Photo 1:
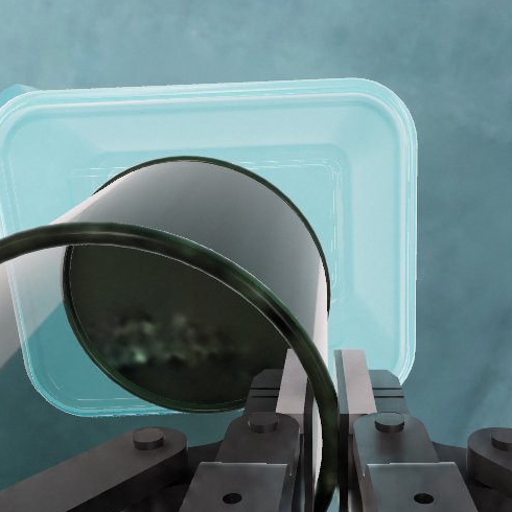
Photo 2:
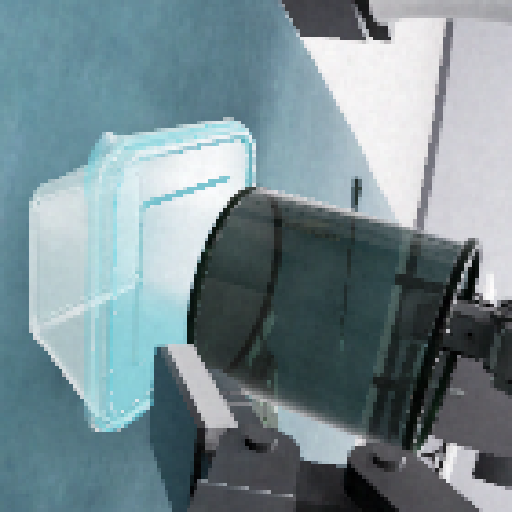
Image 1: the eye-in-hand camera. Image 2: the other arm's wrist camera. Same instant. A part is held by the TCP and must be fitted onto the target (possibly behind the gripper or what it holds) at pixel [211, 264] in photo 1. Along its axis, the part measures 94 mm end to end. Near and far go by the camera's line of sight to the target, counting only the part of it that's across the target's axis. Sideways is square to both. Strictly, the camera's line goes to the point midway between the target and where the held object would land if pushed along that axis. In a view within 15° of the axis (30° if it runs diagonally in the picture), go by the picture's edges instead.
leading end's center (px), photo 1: [197, 291]
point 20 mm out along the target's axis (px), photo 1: [204, 278]
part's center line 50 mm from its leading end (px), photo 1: [163, 356]
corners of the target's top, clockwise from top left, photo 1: [64, 171], [340, 159], [345, 348], [93, 359]
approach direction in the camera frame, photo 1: [-0.02, -0.34, 0.94]
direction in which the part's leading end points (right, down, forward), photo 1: [0.02, -0.40, 0.92]
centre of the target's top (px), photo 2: [189, 264]
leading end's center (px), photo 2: [233, 284]
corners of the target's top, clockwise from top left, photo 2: [141, 205], [234, 175], [224, 309], [134, 370]
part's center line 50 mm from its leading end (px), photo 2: [345, 319]
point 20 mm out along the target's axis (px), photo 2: [232, 273]
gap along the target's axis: 22 mm
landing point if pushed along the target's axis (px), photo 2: [186, 274]
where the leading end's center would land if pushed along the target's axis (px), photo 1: [205, 275]

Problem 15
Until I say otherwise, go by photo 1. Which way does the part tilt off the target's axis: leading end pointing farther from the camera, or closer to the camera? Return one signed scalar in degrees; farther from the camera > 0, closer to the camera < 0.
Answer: -4.5

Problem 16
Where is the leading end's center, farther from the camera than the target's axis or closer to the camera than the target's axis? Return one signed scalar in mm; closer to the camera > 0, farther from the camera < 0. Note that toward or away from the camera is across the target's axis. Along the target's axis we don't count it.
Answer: -5

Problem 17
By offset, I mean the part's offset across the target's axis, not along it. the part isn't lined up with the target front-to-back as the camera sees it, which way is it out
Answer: back, away from the camera
